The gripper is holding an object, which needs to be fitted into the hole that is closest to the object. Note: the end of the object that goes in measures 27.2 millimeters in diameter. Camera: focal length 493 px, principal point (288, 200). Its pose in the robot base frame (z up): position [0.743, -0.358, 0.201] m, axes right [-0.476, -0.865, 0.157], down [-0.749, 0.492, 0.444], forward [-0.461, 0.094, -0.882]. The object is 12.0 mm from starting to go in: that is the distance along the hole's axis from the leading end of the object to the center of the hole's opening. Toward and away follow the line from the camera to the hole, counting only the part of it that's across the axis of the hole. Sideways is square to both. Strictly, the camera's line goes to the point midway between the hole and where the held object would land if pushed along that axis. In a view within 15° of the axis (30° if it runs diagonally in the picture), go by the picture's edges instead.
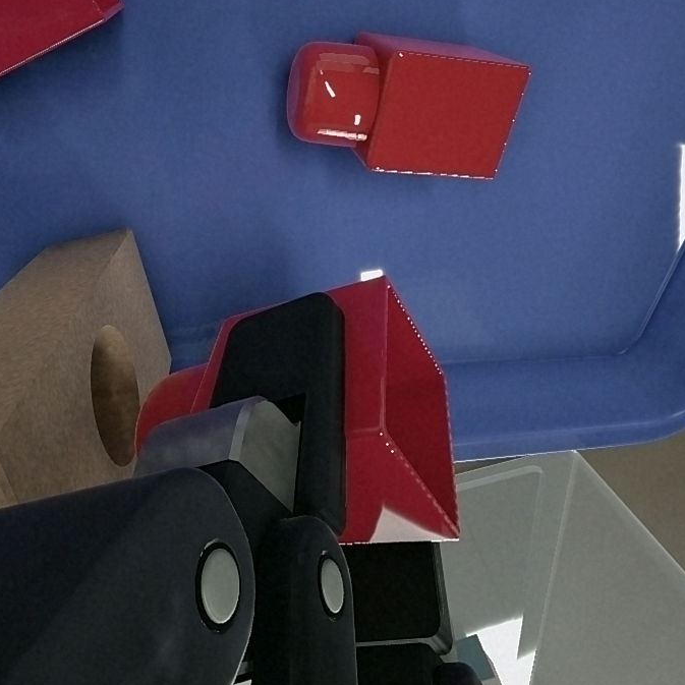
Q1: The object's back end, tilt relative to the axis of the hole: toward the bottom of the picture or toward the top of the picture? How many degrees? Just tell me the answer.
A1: 2° down
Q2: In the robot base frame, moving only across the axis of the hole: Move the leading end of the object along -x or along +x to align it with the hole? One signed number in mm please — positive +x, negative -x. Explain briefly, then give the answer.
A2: Move toward the bottom of the picture ≈ -12.2 mm, along [-0.64, 0.22, 0.73]
Move to the far side ≈ 5.5 mm, along [-0.69, 0.24, -0.68]
x: -12.2 × -0.64 + 5.5 × -0.69 = 4.0 mm
Final answer: 4.0
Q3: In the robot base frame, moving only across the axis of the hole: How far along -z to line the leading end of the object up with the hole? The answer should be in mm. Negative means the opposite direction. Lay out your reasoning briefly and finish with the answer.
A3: Move toward the bottom of the picture ≈ -12.2 mm, along [-0.64, 0.22, 0.73]
Move to the far side ≈ 5.5 mm, along [-0.69, 0.24, -0.68]
z: -12.2 × 0.73 + 5.5 × -0.68 = -12.6 mm
Final answer: 12.6
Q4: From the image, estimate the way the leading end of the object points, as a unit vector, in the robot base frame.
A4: [-0.02, 0.93, -0.36]
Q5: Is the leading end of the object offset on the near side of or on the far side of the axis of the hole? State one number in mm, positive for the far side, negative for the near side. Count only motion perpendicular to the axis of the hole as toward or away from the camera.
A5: -5.5
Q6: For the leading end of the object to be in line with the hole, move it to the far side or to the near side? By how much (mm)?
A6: 5.5 mm to the far side
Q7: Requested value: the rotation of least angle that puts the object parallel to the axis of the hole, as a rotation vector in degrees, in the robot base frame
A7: [20, -7, -19]
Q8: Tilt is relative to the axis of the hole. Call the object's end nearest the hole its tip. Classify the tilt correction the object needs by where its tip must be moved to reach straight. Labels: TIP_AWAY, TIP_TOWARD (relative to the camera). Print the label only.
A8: TIP_TOWARD
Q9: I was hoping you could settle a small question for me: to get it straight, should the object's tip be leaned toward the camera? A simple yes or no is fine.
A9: Yes
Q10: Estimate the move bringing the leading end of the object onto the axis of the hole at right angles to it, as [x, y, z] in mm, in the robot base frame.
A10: [4.0, -1.4, -12.7]
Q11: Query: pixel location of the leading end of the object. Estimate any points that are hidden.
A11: (170, 437)
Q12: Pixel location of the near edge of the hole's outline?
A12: (91, 395)
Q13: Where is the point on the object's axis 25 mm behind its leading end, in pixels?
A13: (265, 422)
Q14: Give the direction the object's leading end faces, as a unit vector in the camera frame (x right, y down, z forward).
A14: [-0.85, 0.32, 0.41]
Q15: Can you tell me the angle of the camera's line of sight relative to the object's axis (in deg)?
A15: 47
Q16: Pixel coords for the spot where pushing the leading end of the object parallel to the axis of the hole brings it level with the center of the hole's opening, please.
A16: (115, 451)
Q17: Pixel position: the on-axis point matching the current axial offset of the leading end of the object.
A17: (168, 379)
